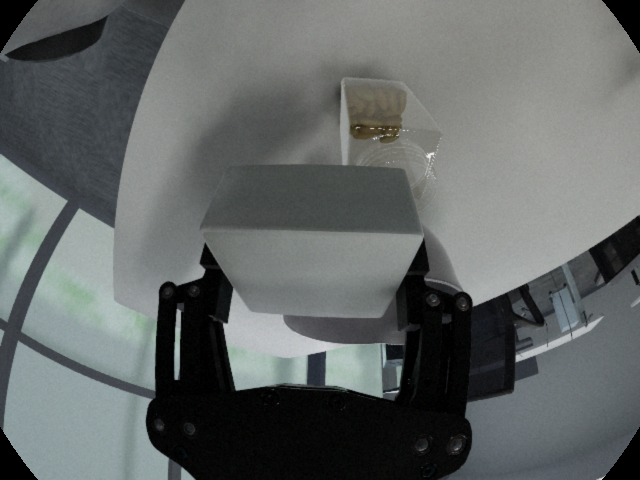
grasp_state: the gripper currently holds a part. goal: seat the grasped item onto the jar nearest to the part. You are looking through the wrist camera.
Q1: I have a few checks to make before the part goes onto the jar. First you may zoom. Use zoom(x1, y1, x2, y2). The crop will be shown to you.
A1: zoom(180, 40, 540, 400)
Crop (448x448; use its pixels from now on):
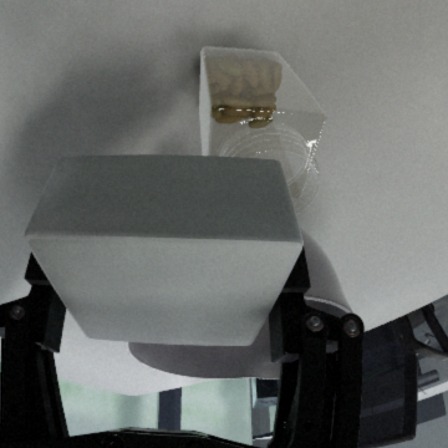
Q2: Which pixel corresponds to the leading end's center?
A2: [170, 231]
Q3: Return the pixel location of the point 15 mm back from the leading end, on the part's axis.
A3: [166, 272]
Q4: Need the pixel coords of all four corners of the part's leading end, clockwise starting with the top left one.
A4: [55, 156], [283, 159], [247, 282], [98, 277]
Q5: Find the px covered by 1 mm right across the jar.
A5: 2.2
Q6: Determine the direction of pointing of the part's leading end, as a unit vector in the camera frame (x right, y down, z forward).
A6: [0.05, -0.80, 0.60]
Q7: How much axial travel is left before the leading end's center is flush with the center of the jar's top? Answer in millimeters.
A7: 41.5 mm
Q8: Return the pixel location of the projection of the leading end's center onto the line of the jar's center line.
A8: [291, 266]
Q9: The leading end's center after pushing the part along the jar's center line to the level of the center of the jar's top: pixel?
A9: [173, 151]
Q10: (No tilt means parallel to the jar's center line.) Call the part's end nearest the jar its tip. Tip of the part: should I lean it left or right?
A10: Left.
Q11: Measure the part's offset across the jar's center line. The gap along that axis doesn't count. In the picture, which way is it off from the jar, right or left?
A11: left
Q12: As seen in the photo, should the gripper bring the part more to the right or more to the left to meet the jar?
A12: It should bring it more to the right.
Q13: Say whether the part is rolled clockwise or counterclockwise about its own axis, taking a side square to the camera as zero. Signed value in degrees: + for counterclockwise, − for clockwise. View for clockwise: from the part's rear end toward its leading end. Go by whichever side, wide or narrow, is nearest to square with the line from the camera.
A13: 4
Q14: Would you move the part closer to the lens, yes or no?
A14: No
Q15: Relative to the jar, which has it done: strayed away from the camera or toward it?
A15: toward
